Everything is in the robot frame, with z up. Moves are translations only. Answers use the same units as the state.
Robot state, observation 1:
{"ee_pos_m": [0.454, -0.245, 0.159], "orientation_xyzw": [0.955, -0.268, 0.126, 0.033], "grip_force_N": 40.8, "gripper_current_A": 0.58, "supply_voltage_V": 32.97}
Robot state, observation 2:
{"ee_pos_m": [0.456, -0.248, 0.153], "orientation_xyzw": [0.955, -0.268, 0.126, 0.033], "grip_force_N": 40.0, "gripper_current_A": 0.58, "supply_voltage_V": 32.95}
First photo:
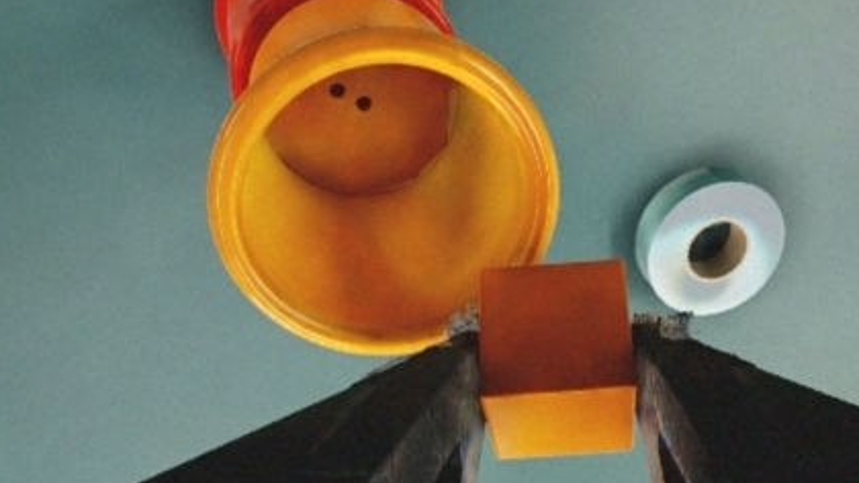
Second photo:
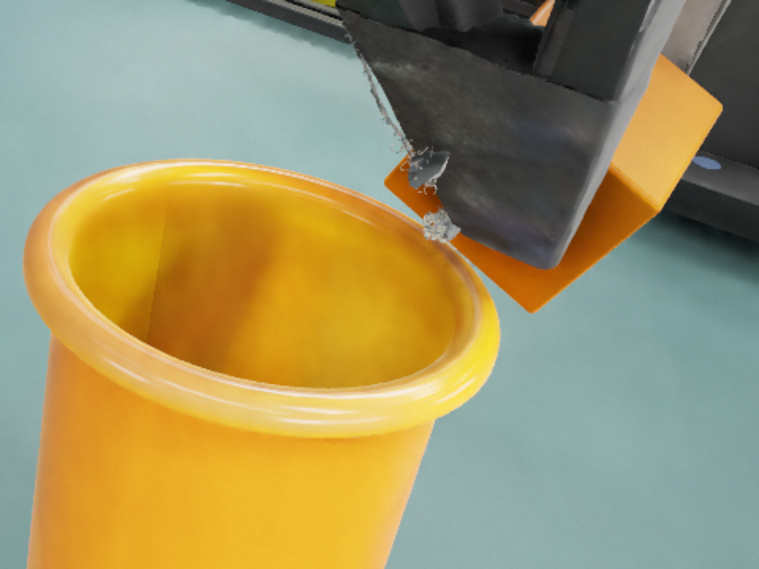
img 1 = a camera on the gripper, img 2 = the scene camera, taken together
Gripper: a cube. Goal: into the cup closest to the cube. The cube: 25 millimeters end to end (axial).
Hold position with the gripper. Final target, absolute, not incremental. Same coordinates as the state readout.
[0.456, -0.248, 0.153]
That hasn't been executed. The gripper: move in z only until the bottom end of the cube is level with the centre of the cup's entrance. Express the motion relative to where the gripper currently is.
[0.000, 0.000, -0.008]
